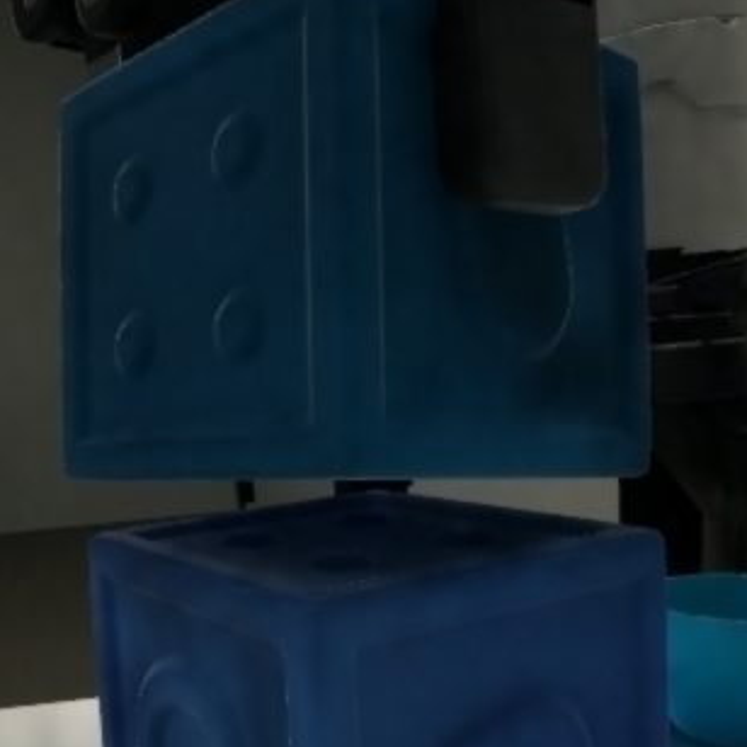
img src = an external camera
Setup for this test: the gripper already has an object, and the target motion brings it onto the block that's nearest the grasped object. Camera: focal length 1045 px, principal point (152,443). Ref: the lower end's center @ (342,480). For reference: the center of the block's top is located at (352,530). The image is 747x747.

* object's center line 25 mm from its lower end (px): (340,291)
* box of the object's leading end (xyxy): [58, 478, 657, 482]
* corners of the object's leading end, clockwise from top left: (58,482), (339,480), (657,478), (349,481)
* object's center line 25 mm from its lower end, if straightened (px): (332,289)
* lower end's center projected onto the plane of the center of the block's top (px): (345,530)
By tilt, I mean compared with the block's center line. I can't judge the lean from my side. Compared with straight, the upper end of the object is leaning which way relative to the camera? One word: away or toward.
away
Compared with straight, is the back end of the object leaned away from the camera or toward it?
Away from the camera
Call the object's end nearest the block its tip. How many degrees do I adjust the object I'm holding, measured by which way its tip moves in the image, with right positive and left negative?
2°
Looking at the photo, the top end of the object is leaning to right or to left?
right
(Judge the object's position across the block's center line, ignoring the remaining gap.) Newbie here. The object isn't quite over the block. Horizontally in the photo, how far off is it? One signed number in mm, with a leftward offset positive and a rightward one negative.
+0.9 mm
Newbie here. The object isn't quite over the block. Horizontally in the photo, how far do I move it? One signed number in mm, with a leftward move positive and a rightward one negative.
-0.9 mm
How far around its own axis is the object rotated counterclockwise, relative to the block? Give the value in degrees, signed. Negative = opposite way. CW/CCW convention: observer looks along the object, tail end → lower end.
8
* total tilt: 8 degrees
